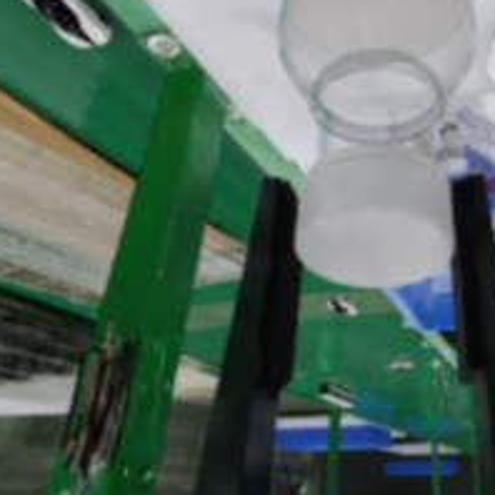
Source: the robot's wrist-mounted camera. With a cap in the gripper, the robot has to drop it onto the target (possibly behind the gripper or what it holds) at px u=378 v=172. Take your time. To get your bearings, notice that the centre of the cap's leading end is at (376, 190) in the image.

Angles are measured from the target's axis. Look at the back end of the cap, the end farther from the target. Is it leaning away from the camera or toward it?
Toward it
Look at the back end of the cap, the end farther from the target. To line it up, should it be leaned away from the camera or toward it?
Away
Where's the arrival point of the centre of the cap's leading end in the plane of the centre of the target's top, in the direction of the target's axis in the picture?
(375, 172)
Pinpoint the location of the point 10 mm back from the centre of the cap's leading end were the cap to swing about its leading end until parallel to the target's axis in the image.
(376, 226)
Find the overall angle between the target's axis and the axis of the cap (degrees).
8
